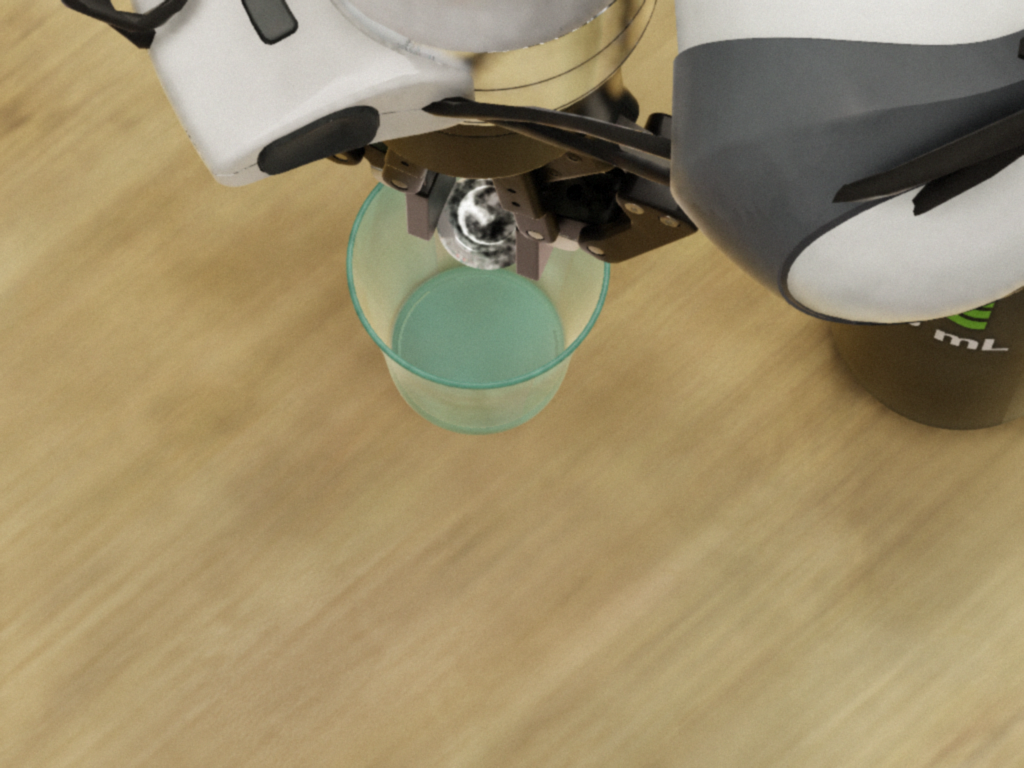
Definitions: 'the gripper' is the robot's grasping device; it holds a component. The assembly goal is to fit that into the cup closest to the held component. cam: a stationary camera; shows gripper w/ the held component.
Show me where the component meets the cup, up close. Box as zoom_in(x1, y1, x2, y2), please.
zoom_in(130, 0, 710, 580)
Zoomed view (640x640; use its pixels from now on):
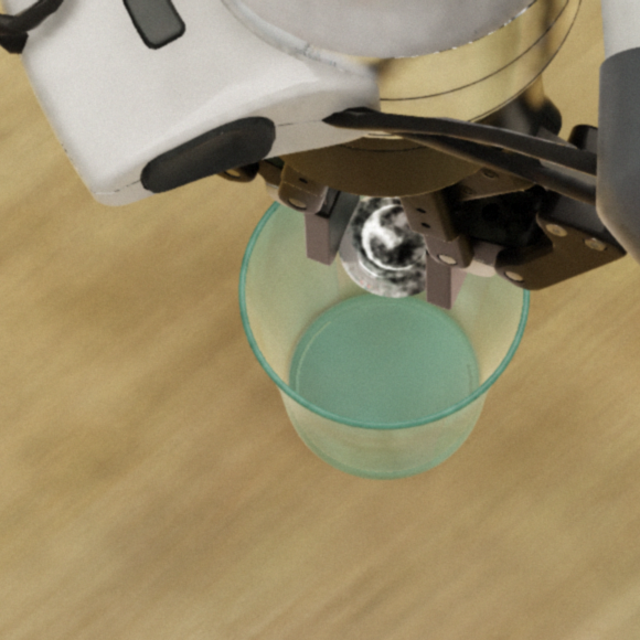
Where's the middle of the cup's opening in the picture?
[384, 290]
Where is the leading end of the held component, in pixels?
[396, 242]
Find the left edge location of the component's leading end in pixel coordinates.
[337, 242]
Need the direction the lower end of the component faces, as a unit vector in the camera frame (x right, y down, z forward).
[0.01, 0.31, 0.95]
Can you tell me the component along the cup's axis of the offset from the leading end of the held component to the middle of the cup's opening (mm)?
8 mm
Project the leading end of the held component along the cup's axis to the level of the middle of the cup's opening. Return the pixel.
[396, 253]
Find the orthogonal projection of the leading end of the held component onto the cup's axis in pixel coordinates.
[384, 279]
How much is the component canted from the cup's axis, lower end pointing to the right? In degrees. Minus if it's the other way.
+1.0
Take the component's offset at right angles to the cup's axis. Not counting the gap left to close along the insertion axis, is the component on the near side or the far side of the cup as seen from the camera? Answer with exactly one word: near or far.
far
